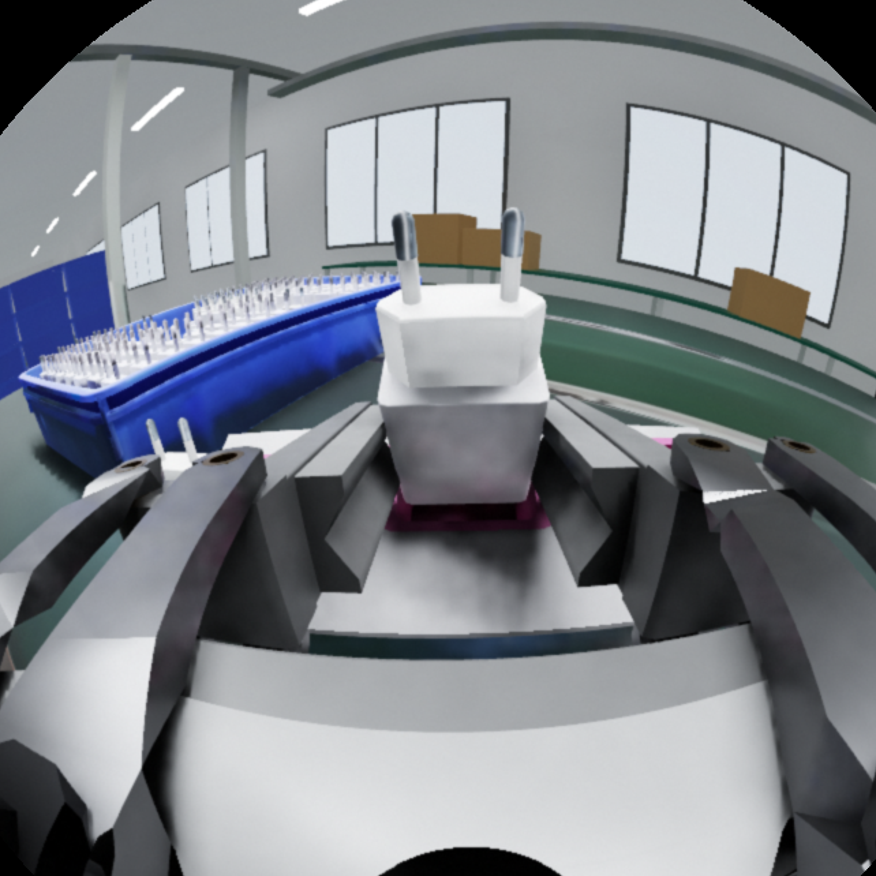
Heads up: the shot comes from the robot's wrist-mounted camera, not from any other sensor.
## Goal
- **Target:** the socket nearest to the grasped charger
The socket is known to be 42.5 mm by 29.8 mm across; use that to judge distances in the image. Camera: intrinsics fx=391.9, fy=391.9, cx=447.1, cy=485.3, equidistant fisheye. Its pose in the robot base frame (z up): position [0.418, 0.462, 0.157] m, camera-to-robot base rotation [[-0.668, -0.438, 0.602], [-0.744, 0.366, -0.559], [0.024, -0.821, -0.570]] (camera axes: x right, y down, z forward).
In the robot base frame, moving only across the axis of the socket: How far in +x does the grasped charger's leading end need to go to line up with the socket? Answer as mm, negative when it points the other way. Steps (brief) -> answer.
Move right ≈ 0.4 mm, along [-0.70, -0.71, 0.03]
Move away from the camera ≈ -2.7 mm, along [0.68, -0.66, 0.34]
x: 0.4 × -0.7 + -2.7 × 0.68 = -2.1 mm
So: -2.1
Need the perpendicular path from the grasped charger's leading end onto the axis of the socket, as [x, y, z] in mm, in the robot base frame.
[-2.1, 1.5, -0.9]
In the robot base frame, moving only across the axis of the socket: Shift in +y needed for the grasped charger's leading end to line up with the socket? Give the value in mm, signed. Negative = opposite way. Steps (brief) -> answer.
Move right ≈ 0.4 mm, along [-0.70, -0.71, 0.03]
Move away from the camera ≈ -2.7 mm, along [0.68, -0.66, 0.34]
y: 0.4 × -0.71 + -2.7 × -0.66 = 1.5 mm
So: 1.5
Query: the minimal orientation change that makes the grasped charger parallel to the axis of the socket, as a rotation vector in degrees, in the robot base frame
[3, 2, 0]
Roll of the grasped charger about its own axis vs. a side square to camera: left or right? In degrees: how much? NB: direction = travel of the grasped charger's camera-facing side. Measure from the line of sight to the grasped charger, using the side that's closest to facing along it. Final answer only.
0°
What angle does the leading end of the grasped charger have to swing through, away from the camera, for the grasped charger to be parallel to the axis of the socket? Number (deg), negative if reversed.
-3
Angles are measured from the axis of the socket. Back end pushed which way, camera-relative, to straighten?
Away from the camera.
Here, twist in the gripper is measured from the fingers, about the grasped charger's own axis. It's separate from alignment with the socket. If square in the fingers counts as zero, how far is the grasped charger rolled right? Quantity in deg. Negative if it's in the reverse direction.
0
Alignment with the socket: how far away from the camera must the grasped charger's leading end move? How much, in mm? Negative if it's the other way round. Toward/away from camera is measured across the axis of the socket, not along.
-2.7
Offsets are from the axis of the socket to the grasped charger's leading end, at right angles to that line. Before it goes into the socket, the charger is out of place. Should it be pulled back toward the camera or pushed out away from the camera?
Pulled back
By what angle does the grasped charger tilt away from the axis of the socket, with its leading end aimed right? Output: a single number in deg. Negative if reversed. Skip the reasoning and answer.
1
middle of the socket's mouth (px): (466, 479)
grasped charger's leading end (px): (464, 470)
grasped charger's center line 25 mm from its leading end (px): (463, 416)
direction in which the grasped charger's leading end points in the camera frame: [0.05, 0.54, 0.84]
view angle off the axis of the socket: 37°
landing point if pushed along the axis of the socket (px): (464, 472)
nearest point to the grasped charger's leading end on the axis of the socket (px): (466, 477)
